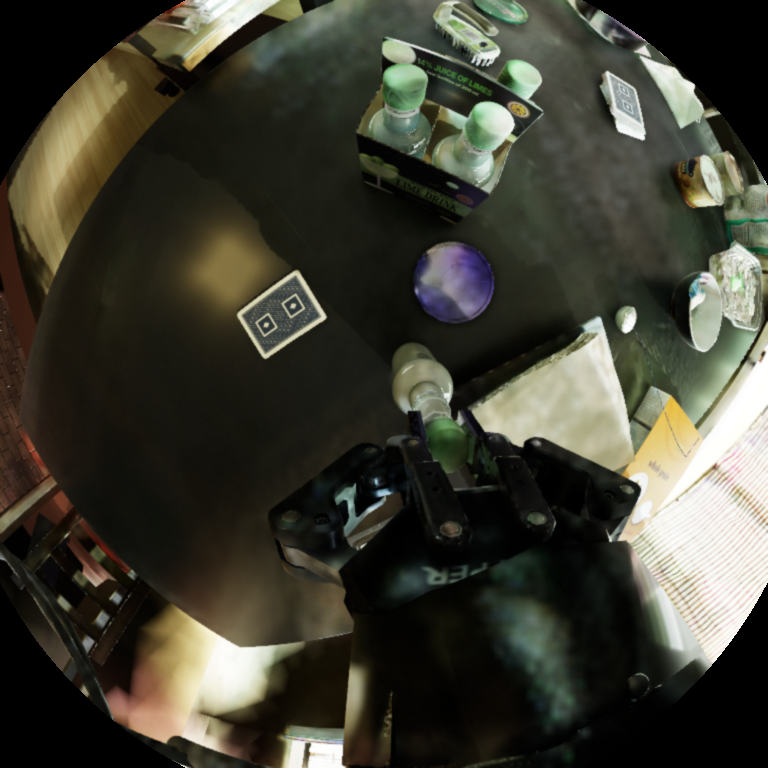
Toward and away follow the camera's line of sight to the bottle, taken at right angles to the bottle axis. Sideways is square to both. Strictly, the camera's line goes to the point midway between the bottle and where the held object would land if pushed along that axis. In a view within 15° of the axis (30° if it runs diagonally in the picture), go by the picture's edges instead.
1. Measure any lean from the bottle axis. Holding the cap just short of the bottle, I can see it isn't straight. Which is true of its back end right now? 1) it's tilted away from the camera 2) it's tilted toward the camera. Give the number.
2

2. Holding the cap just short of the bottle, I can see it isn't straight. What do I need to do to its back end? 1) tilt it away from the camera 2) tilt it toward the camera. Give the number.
1

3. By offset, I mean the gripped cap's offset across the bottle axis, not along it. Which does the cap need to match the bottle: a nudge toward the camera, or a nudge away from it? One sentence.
It needs a nudge toward the camera.
